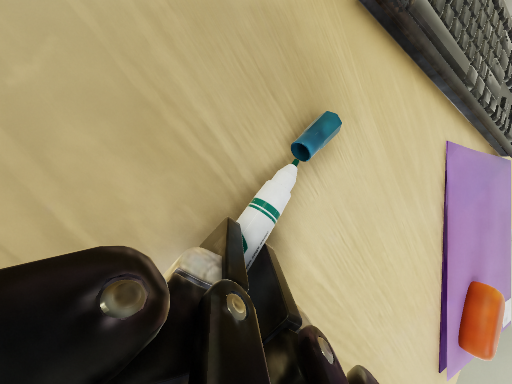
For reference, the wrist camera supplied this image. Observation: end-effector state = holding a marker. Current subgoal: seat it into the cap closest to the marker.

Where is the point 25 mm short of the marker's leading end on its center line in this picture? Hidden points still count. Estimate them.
(277, 191)
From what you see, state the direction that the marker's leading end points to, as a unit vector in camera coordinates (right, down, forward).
[0.55, -0.77, 0.33]
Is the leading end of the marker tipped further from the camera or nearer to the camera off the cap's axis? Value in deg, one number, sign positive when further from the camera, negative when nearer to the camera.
1
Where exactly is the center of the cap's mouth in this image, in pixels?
(300, 152)
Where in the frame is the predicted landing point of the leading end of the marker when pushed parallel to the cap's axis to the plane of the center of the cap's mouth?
(301, 156)
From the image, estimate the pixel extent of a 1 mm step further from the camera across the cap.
1.1
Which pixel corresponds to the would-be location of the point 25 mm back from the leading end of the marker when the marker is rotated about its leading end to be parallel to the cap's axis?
(271, 186)
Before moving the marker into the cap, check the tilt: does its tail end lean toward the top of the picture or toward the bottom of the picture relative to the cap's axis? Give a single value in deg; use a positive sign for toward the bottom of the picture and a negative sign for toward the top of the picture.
10
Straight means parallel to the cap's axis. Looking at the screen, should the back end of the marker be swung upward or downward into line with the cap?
upward
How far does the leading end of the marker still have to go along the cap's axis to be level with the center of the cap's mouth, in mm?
3.6 mm
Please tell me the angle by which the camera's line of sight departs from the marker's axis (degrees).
53 degrees
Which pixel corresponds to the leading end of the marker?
(298, 159)
